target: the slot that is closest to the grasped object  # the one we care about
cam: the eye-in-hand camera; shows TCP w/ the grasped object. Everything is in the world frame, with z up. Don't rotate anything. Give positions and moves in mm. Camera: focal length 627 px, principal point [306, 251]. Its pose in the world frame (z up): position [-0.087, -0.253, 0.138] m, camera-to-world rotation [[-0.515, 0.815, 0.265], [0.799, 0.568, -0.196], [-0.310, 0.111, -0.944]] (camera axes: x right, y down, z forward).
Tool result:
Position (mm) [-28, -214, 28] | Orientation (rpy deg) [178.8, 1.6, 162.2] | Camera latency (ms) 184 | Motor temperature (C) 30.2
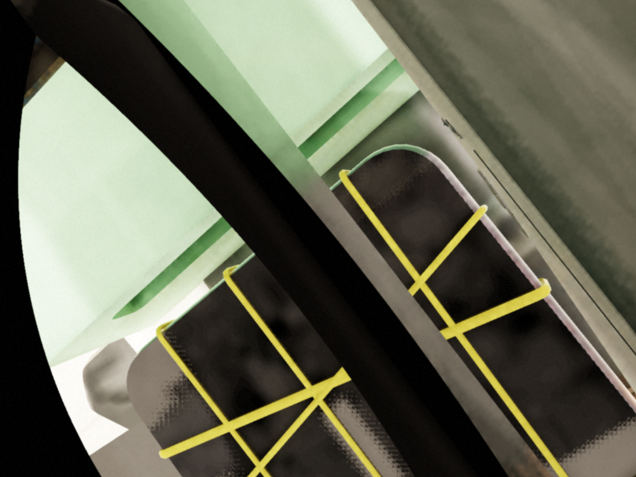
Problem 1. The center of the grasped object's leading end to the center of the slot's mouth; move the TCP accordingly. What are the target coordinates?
[-37, -219, 25]
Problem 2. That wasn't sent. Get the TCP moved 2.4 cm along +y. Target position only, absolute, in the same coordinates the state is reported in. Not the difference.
[-28, -190, 28]
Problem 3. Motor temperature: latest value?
30.2 C
